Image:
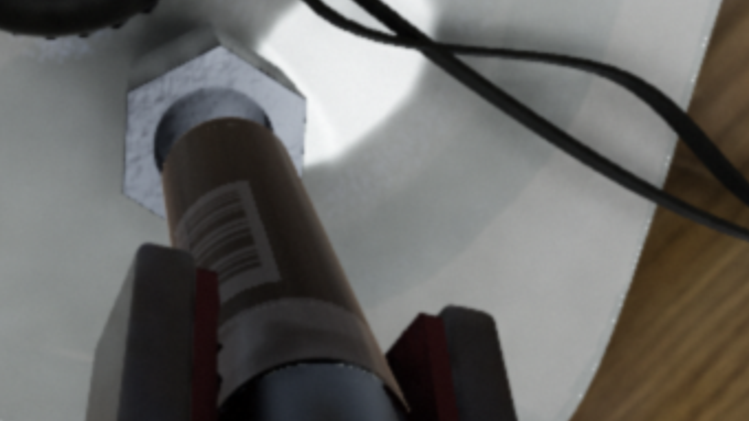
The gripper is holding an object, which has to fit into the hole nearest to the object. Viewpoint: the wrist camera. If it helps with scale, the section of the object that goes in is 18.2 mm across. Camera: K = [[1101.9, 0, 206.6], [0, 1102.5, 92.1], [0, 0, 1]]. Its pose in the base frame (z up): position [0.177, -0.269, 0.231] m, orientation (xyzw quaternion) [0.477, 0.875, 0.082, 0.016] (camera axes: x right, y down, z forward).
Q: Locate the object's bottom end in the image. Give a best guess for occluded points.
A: (226, 175)
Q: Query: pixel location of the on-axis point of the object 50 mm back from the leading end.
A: (289, 385)
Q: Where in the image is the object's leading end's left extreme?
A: (160, 177)
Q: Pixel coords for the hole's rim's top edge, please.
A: (214, 86)
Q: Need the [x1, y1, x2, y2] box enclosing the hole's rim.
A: [153, 86, 275, 206]
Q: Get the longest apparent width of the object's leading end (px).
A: 131 px
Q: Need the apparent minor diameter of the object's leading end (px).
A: 119 px
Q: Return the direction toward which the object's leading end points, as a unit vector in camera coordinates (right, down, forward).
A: [-0.10, -0.33, 0.94]
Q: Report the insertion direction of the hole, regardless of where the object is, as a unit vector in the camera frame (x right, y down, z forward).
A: [-0.05, -0.16, 0.99]
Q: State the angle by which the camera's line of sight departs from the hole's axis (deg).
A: 12°
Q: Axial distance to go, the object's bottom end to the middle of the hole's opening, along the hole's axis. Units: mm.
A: Can't tell exactly from nearly end-on: about 26 to 46 mm. A look from the side would help.
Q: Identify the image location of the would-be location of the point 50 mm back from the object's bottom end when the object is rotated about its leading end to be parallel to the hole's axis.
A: (263, 300)
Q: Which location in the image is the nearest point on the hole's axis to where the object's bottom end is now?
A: (230, 202)
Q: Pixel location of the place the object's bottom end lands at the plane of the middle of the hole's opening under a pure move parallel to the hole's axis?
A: (211, 125)
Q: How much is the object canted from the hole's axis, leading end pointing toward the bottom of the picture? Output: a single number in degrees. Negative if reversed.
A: -10
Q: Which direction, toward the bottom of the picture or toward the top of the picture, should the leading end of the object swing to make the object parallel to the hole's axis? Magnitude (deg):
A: Down, 10°
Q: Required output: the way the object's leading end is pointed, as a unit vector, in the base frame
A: [-0.12, -0.14, -0.98]
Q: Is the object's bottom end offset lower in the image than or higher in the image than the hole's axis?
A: Higher
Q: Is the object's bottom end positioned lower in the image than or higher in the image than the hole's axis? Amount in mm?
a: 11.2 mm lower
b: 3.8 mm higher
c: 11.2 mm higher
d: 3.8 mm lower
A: b
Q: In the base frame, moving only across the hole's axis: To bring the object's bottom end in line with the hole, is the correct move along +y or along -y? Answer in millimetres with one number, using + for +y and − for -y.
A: 2.5
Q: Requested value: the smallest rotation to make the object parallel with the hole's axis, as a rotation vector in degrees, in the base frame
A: [8, -7, 0]
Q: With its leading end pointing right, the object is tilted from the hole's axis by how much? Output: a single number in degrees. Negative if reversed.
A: -3
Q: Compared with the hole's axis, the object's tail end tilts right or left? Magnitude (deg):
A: Right, 3°
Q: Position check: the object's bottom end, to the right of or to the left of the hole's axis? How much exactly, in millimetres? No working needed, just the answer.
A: Left, 0.5 mm
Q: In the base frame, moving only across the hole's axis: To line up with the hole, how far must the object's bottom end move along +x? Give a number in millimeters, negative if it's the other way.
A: 2.9
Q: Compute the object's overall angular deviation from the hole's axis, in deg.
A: 10°
